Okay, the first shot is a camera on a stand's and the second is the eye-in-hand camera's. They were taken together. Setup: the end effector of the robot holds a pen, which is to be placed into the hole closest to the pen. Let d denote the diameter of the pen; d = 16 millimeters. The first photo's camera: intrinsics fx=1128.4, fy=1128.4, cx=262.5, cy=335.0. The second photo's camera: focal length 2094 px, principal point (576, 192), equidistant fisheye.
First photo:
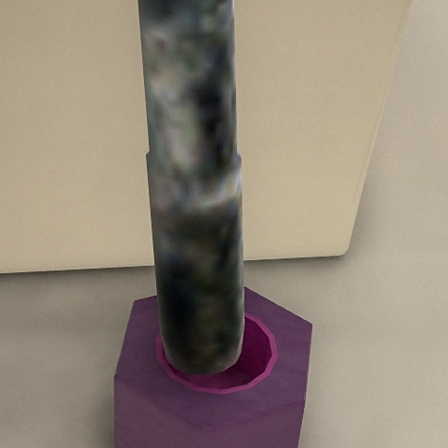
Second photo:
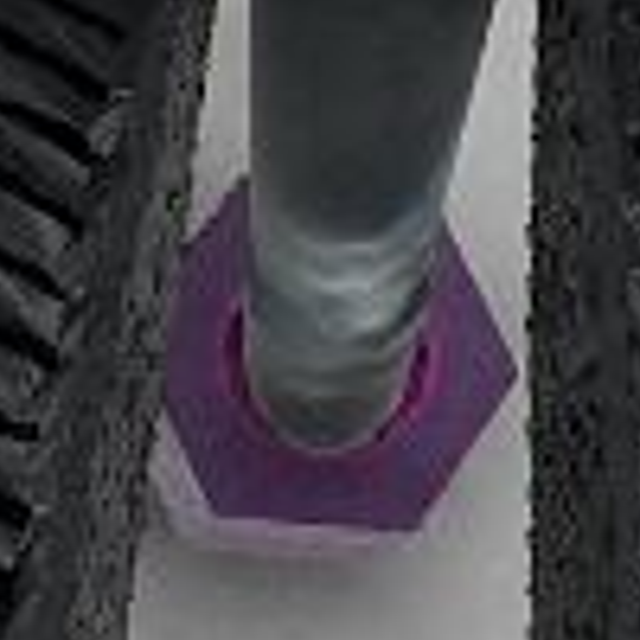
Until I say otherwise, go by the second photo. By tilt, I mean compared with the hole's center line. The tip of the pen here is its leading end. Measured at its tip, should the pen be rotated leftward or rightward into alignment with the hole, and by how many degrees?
Leftward, 8°
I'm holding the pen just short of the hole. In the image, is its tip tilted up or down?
Down
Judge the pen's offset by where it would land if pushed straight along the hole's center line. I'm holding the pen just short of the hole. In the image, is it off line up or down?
down
